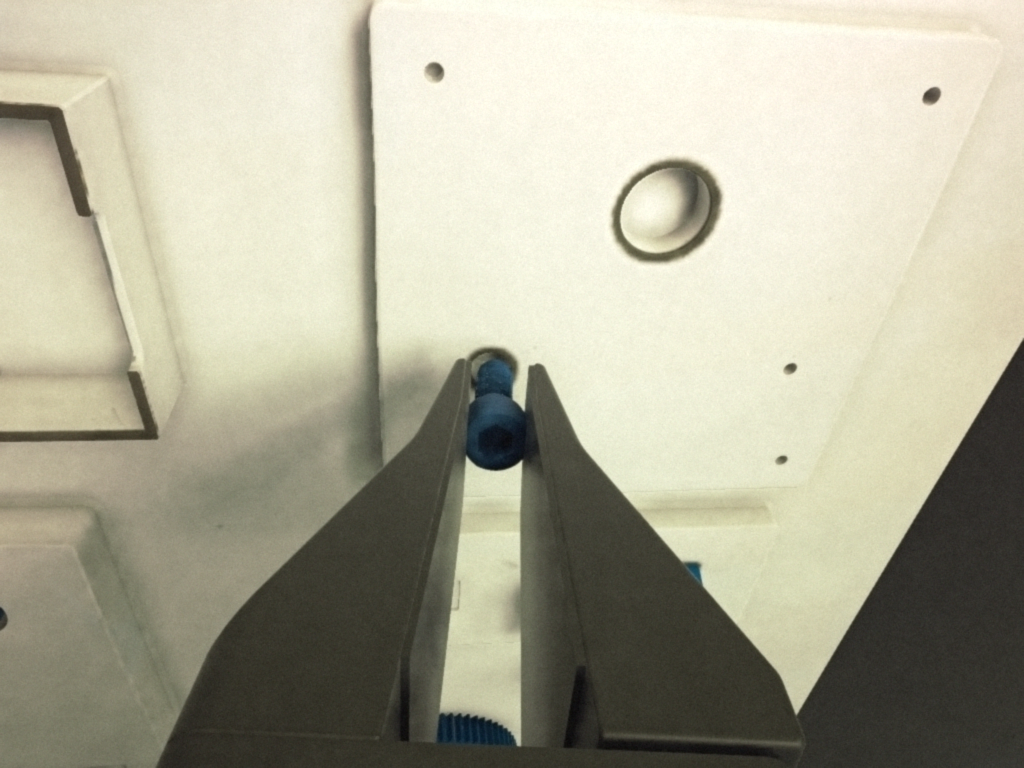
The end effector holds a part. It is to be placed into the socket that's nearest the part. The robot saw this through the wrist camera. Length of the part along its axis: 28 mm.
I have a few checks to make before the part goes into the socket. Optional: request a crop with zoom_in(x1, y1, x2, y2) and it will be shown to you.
zoom_in(400, 320, 570, 490)
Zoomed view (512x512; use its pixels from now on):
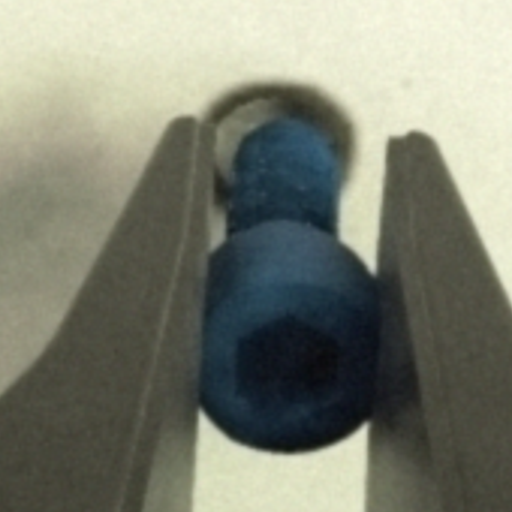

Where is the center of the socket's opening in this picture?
(273, 152)

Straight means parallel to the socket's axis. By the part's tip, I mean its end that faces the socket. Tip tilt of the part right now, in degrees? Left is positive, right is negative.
-3.8°

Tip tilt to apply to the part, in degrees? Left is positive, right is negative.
+3.8°

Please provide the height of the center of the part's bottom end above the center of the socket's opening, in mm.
1.6 mm

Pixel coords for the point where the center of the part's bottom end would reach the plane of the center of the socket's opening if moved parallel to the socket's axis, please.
(283, 156)

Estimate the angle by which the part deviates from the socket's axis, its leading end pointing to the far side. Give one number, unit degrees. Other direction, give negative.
10.7

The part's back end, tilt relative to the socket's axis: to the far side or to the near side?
near side

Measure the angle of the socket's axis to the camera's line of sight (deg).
36.5 deg

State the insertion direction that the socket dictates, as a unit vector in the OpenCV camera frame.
[-0.11, -0.60, 0.79]

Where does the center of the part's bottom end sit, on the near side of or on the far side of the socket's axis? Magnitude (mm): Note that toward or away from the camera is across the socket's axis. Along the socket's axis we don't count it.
far side, 0.4 mm

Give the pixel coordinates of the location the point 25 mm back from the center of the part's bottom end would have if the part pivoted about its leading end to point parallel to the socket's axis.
(321, 403)

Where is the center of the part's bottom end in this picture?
(285, 168)

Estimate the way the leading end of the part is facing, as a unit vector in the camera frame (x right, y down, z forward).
[-0.02, -0.46, 0.89]

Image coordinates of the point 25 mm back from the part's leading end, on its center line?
(286, 348)
